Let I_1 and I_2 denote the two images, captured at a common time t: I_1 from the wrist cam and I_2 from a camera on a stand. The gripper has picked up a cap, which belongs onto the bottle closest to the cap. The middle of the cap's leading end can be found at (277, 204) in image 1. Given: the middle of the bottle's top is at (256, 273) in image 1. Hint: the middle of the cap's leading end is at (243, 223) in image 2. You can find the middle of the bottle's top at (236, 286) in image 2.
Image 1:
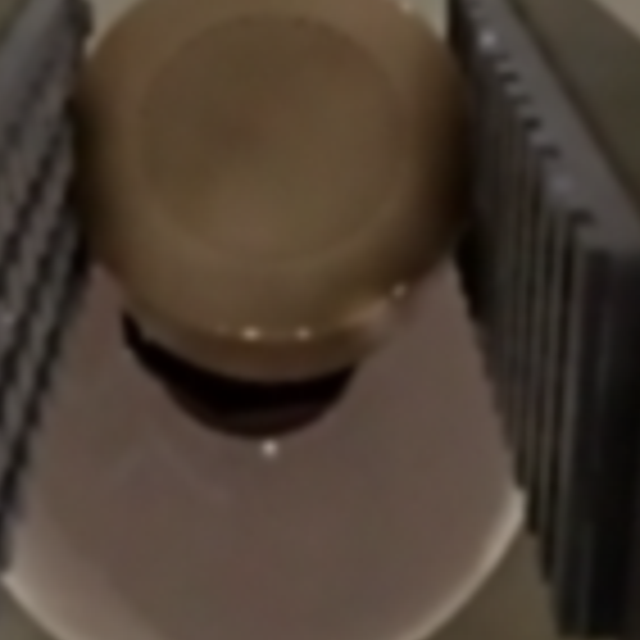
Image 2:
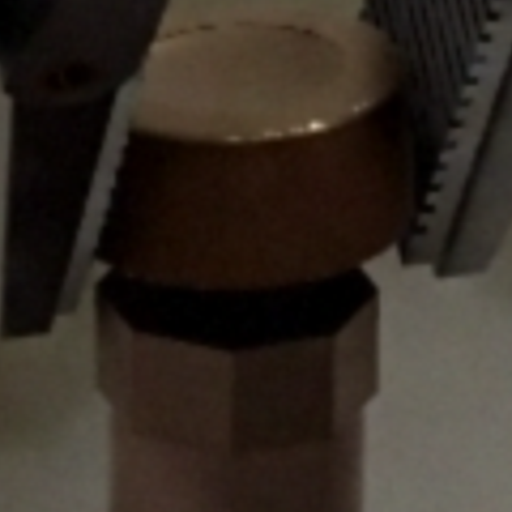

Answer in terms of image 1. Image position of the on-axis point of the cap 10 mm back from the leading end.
(274, 159)
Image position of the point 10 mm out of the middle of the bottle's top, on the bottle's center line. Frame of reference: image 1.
(255, 244)
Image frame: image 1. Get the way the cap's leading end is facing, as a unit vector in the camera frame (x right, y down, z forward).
[-0.07, 0.31, 0.95]
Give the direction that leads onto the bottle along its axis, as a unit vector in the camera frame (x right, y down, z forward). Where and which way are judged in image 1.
[-0.10, 0.24, 0.97]
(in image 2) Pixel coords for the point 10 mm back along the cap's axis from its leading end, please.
(238, 114)
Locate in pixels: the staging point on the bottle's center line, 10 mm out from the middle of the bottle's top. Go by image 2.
(237, 180)
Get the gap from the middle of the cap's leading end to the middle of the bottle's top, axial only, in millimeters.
3.4
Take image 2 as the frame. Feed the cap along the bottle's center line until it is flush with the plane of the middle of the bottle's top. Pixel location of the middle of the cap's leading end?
(243, 258)
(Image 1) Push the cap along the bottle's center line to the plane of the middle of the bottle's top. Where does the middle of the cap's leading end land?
(277, 214)
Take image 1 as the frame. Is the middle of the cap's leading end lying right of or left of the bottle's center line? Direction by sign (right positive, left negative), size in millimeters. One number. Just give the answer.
1.6
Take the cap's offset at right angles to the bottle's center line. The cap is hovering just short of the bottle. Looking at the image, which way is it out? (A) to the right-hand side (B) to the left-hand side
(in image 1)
A
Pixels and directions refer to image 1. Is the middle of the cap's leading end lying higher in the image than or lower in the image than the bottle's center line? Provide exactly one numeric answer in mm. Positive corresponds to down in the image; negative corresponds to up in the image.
-4.9
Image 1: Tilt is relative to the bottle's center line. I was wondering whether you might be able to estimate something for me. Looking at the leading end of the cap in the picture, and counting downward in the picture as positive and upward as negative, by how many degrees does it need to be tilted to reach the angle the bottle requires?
-4°
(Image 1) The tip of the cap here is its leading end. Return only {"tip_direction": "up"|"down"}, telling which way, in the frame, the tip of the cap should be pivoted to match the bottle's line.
{"tip_direction": "up"}
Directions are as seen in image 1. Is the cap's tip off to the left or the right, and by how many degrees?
The right, 2°
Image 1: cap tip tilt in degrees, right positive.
2
